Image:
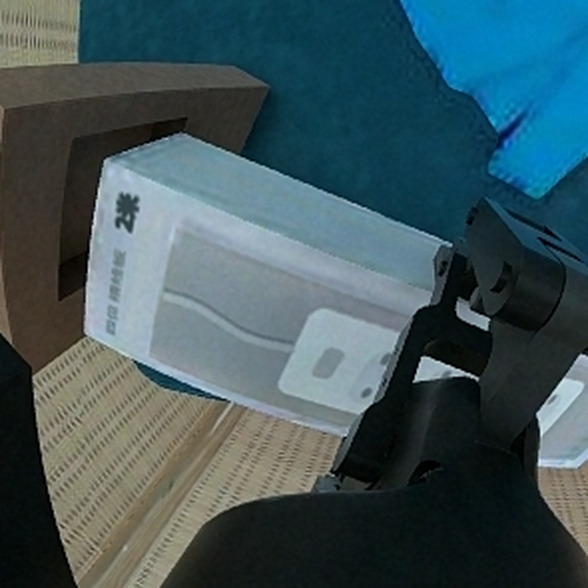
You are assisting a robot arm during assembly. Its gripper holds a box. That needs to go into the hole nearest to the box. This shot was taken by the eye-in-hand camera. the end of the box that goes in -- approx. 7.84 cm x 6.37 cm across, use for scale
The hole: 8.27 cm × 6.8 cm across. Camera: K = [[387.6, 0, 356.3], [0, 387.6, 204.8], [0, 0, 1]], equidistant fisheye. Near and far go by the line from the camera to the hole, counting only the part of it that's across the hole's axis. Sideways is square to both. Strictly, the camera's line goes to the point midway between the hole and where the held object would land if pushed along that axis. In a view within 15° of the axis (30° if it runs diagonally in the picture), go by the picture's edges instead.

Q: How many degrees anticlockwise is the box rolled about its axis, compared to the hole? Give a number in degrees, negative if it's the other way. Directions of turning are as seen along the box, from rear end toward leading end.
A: -6

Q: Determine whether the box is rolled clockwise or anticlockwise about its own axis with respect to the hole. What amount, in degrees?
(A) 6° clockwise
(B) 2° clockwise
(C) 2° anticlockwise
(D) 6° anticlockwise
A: A

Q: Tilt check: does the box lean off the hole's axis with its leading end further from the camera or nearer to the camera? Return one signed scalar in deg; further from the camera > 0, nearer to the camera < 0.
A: -7

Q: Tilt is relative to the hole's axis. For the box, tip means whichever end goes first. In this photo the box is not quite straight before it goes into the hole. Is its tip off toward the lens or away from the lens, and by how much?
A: Toward the lens, 7°

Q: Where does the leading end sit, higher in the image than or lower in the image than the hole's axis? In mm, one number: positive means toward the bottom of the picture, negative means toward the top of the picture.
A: 4

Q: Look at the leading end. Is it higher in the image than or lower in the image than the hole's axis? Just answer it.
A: Lower

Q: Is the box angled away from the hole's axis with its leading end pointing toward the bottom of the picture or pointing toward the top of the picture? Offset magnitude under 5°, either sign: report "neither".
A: Down

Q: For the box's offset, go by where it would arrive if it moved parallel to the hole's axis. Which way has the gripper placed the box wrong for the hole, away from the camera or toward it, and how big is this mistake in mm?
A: Toward the camera, 4 mm.

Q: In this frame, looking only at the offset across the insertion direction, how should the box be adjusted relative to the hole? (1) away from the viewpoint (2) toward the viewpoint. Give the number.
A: 1

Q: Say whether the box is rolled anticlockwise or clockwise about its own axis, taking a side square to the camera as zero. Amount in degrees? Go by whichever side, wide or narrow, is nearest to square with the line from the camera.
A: Anticlockwise, 32°
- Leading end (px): (127, 227)
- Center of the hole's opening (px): (117, 207)
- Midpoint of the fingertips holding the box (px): (414, 345)
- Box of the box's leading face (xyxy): [82, 131, 179, 334]
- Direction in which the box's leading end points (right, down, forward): [-0.91, -0.38, -0.14]
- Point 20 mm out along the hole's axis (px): (147, 232)
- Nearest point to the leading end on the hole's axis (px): (136, 223)
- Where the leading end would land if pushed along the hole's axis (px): (109, 211)
